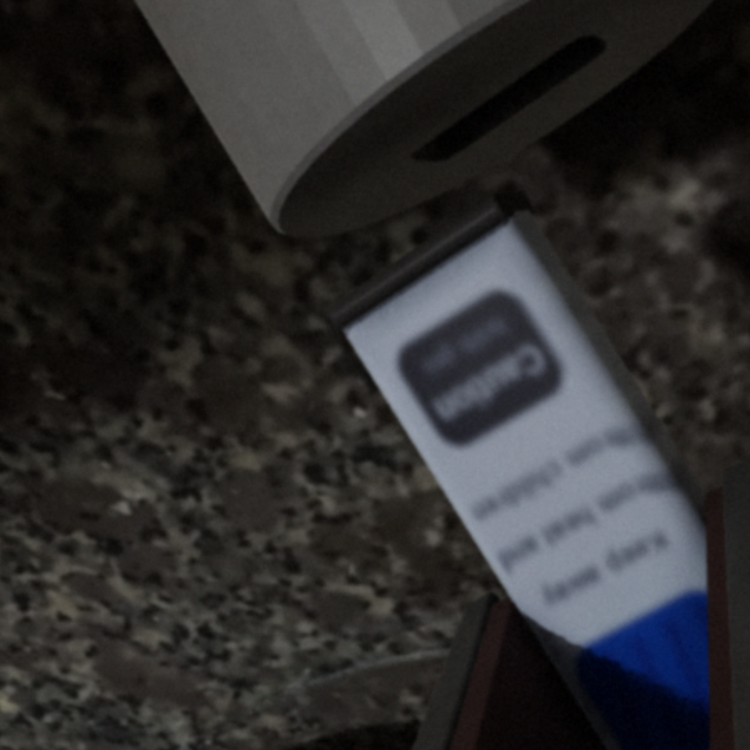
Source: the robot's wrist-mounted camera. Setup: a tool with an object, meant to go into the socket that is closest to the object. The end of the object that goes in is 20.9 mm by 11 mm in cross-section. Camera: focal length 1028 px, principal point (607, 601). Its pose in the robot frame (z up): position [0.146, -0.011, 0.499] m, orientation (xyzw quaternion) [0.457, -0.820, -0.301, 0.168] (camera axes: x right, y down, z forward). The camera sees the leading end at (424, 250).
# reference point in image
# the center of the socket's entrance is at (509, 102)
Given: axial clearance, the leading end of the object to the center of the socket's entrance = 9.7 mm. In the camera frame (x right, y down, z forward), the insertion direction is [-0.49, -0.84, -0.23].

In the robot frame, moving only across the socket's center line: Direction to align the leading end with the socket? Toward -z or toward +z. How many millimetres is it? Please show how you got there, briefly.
Move to the right ≈ 14.2 mm, along [-0.10, -0.96, -0.25]
Move away from the viewer ≈ 12.6 mm, along [-0.36, 0.27, -0.89]
z: 14.2 × -0.25 + 12.6 × -0.89 = -14.8 mm
Final answer: -z, 14.8 mm
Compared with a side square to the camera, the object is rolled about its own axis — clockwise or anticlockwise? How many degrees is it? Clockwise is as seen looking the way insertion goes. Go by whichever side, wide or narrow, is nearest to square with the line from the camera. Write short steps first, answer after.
Across its leading end, its midline runs from (345, 303) to (510, 192)
Square to the camera, that would run from (334, 304) to (515, 195)
So it's rolled about 20° anticlockwise
Final answer: Anticlockwise, 20°
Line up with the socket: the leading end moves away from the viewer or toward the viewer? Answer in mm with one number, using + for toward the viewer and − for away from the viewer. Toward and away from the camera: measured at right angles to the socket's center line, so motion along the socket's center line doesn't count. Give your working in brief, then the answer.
Leading end at (424, 250), socket at (509, 102)
Gap along the axis ≈ 9.7 mm
Pushed straight in, it lands at (368, 151)
Its miss has a component of 31.0 px toward the viewer
Scale that way ≈ 2.46 px/mm
Offset = 31.0 / 2.46 = 12.6 mm
Final answer: -12.6
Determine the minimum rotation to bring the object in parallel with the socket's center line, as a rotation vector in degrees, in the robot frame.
[0, 1, -1]
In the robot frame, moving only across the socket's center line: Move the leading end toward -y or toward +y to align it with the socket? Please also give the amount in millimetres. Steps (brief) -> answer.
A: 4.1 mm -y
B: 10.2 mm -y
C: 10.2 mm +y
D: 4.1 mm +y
Move to the right ≈ 14.2 mm, along [-0.10, -0.96, -0.25]
Move away from the viewer ≈ 12.6 mm, along [-0.36, 0.27, -0.89]
y: 14.2 × -0.96 + 12.6 × 0.27 = -10.2 mm
Final answer: B
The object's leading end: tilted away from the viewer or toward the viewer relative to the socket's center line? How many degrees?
Toward, 1°
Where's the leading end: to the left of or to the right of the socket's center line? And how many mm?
Left, 14.2 mm
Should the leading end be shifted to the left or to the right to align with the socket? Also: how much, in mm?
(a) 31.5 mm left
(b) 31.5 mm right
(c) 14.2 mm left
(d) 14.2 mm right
d
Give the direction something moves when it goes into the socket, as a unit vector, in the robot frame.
[0.93, 0.00, -0.37]
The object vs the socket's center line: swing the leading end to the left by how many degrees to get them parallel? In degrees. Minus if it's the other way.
-1
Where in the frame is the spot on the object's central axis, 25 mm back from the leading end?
(561, 480)
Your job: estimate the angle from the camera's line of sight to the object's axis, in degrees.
83°
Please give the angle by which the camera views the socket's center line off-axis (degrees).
78°
